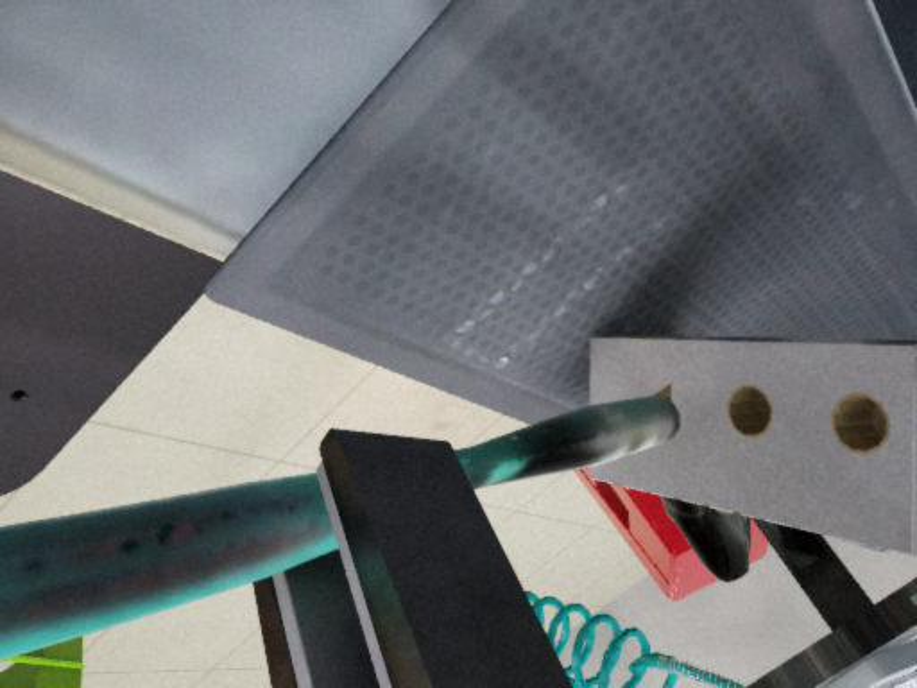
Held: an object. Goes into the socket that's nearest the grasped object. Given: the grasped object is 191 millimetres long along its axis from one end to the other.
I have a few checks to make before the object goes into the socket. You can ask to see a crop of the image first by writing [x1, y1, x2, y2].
[510, 260, 860, 610]
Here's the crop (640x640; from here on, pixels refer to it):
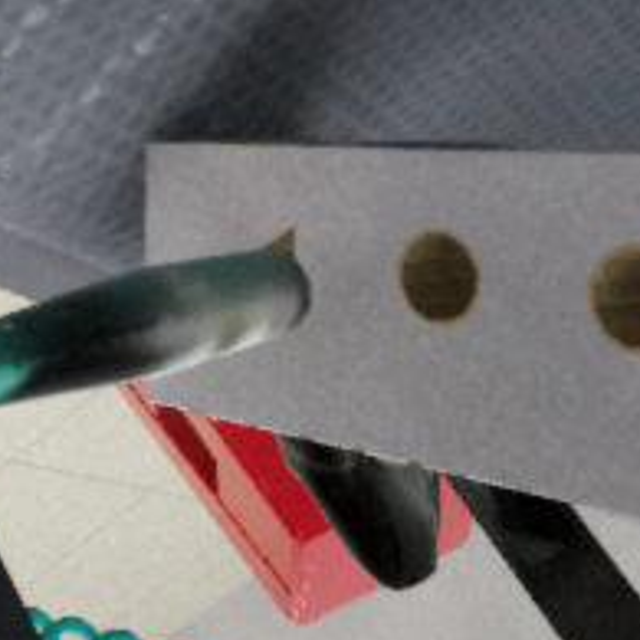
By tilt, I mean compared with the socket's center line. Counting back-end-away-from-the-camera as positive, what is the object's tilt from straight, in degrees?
-18 degrees
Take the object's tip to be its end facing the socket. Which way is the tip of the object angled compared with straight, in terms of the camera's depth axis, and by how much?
Away from the camera, 18°
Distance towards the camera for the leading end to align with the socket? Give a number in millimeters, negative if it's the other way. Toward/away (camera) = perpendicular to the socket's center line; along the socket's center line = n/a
-0.2
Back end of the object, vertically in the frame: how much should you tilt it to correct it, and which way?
4°, up
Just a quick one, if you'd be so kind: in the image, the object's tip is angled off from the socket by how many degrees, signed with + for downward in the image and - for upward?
-4°
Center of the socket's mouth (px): (437, 277)
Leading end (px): (270, 292)
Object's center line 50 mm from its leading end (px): (43, 345)
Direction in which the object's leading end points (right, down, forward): [0.63, -0.04, 0.77]
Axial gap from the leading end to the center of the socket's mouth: 32.0 mm
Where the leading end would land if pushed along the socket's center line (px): (439, 276)
